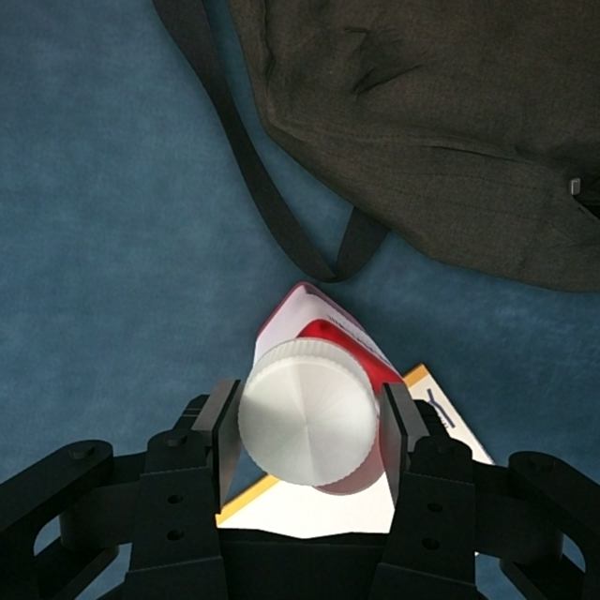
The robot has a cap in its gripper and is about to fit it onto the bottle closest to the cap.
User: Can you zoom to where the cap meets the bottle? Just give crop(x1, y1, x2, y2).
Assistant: crop(100, 210, 430, 540)
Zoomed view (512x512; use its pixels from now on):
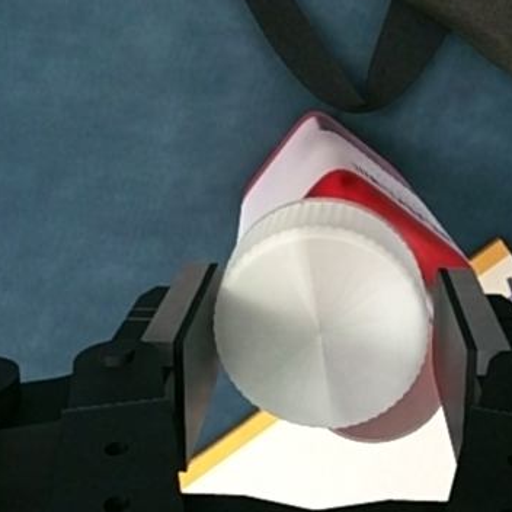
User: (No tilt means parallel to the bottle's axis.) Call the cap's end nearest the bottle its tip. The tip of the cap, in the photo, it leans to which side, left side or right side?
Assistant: right
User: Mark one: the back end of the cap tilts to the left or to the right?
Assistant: left
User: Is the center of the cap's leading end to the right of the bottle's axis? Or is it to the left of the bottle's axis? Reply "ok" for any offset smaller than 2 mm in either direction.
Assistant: Left
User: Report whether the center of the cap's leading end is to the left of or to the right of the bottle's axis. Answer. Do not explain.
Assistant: Left
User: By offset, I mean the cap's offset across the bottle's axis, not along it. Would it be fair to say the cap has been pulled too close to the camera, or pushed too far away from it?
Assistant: pulled
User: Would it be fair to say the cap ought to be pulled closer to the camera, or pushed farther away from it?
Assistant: pushed
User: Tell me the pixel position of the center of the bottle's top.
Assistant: (375, 371)
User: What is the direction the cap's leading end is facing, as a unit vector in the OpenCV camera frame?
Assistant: [0.04, -0.20, 0.98]
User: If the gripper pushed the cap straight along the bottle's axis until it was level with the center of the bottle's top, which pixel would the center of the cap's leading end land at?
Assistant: (321, 282)
